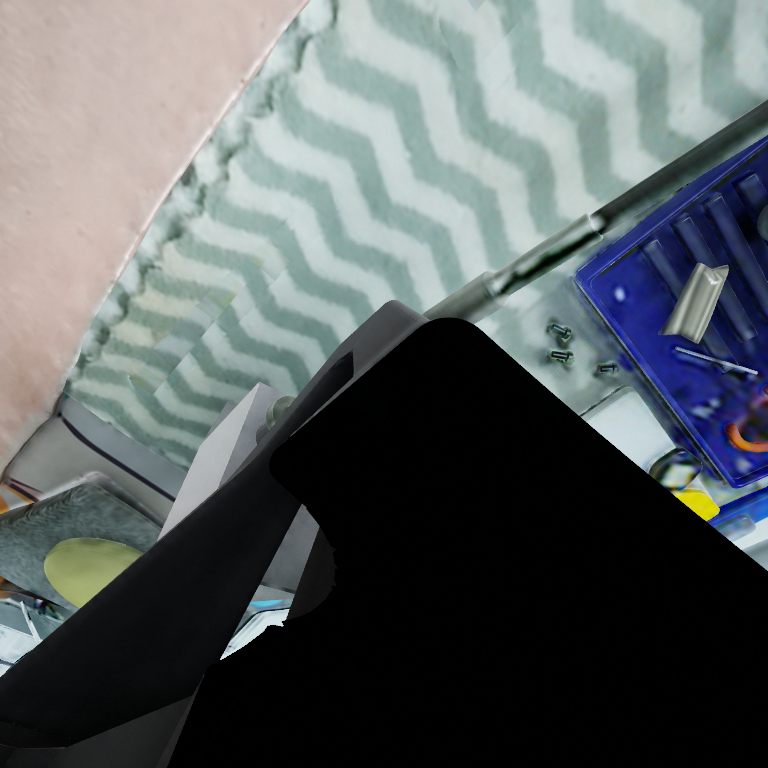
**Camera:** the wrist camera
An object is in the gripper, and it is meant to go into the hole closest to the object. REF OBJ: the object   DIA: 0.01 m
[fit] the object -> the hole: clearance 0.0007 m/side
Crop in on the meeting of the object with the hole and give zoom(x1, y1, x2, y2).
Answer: zoom(200, 370, 320, 490)
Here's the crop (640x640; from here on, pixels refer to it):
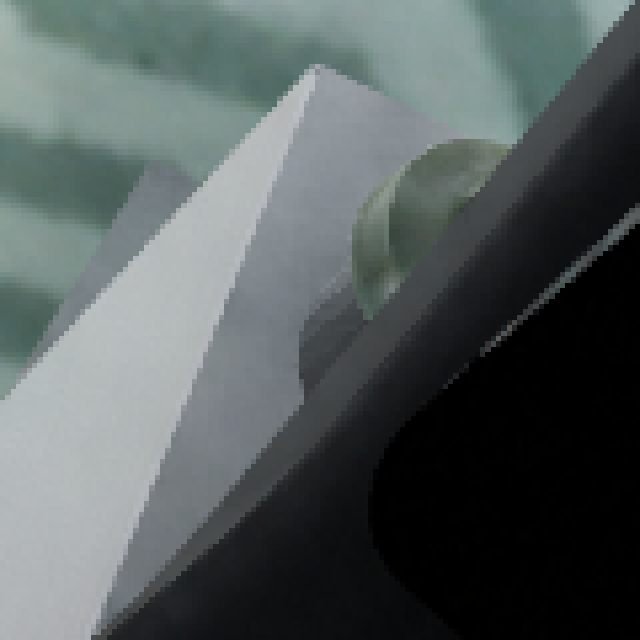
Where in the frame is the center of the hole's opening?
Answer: (419, 369)
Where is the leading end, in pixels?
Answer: (446, 277)
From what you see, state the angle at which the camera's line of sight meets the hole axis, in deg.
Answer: 29°
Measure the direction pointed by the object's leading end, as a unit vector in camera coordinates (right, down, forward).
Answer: [-0.66, 0.38, 0.65]
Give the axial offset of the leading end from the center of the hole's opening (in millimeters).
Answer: 7 mm
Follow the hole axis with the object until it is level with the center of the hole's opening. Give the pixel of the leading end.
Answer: (384, 327)
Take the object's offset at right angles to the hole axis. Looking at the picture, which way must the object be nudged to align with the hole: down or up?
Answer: Down
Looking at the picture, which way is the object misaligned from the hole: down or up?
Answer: Up
